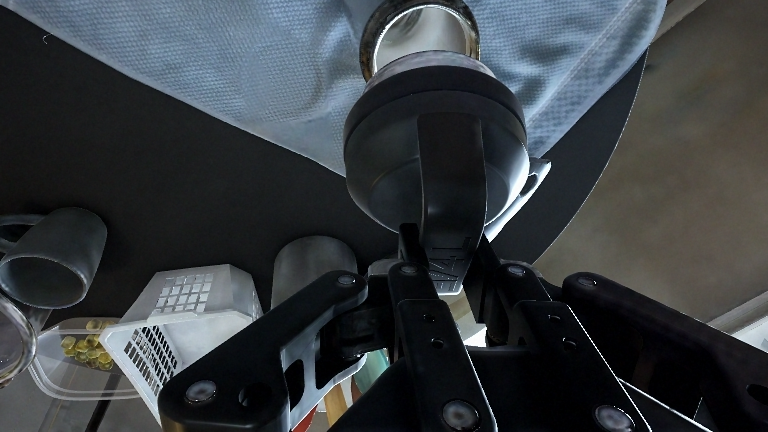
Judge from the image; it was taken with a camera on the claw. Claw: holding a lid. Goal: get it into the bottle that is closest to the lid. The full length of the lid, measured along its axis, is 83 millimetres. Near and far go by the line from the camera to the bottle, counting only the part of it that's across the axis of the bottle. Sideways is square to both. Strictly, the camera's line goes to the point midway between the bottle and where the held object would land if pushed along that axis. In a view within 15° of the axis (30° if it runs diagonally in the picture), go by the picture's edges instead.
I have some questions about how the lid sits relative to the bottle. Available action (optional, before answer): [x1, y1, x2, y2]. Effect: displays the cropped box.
[270, 0, 680, 410]
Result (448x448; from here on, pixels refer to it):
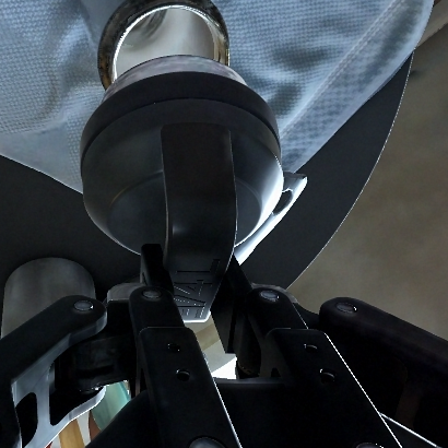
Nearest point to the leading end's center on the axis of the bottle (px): (219,141)
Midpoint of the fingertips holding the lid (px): (182,268)
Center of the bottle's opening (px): (170,69)
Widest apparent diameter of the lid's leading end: 160 px
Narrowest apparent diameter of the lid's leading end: 121 px
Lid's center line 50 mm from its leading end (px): (182,216)
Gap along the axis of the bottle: 96.5 mm
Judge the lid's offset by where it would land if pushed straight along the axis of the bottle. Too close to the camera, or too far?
Too close.
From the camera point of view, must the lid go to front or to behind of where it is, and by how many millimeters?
To behind, 20.1 mm
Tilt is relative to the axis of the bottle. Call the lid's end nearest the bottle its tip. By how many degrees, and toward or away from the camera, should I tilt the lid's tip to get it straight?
9 degrees, away from the camera.
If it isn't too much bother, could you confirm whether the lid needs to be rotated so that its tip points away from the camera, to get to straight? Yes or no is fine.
Yes
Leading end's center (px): (174,124)
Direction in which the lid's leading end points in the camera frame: [0.00, -0.82, 0.58]
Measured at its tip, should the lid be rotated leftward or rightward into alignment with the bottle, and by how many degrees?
Leftward, 16°
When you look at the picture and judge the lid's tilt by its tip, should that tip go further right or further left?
The tip should go further left.
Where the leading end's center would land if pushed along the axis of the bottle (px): (136,54)
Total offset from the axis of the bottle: 23.7 mm
